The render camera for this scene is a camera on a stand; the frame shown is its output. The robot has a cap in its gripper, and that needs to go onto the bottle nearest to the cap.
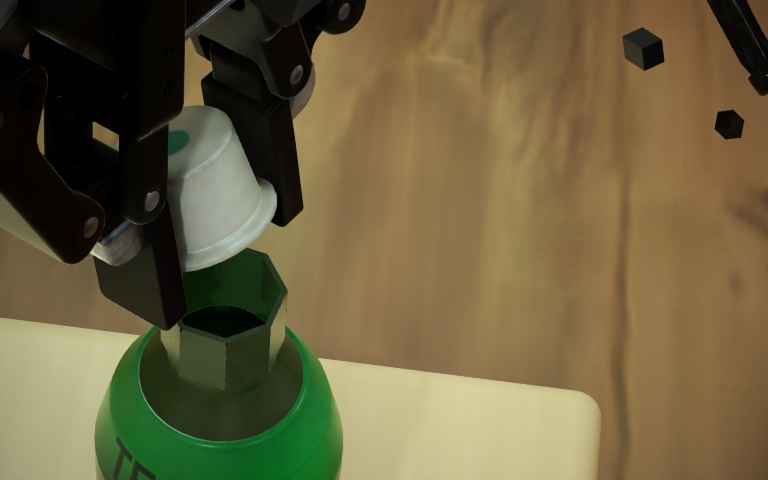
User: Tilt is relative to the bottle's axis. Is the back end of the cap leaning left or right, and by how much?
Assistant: Left, 21°
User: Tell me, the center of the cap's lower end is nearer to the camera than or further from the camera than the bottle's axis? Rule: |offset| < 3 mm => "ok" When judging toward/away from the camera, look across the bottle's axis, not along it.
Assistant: further
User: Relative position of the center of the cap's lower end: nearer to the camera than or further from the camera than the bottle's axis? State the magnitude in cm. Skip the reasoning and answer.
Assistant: further, 1.0 cm
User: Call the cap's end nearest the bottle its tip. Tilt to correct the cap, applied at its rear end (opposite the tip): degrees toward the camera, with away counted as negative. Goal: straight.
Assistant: 18°
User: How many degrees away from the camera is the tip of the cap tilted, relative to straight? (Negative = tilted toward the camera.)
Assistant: -18°
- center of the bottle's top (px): (224, 290)
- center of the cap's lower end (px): (204, 224)
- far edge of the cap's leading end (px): (213, 177)
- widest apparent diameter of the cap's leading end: 157 px
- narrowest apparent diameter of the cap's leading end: 85 px
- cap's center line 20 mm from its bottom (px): (173, 156)
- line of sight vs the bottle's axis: 35 degrees
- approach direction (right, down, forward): [-0.06, 0.59, 0.80]
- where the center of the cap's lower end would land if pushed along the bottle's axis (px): (203, 255)
